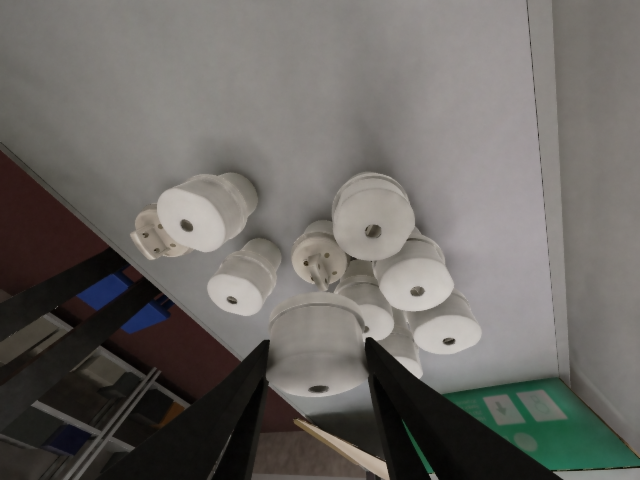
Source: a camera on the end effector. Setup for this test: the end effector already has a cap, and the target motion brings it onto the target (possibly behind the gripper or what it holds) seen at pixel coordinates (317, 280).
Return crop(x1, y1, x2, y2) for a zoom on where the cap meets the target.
crop(200, 260, 370, 430)
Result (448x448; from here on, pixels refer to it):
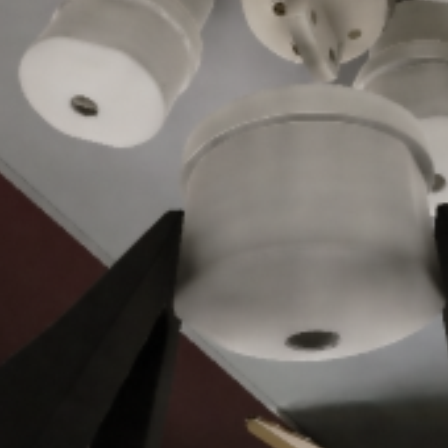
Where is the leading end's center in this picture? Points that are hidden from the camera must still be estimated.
(307, 161)
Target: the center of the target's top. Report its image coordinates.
(310, 54)
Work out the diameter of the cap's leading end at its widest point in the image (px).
246 px
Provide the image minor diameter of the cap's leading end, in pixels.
138 px
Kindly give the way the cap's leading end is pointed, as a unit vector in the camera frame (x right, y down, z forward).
[-0.05, -0.60, 0.80]
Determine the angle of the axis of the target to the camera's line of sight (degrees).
42 degrees
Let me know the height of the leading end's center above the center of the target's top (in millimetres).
33 mm
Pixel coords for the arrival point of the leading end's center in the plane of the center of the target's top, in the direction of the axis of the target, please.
(325, 55)
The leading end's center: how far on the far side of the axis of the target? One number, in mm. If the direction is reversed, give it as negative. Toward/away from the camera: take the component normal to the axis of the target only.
-1
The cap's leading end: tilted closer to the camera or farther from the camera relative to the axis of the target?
closer
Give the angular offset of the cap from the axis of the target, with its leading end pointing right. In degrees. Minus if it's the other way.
-11
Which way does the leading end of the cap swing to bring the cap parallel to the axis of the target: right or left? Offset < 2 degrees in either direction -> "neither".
right
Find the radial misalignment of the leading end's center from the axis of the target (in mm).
4 mm
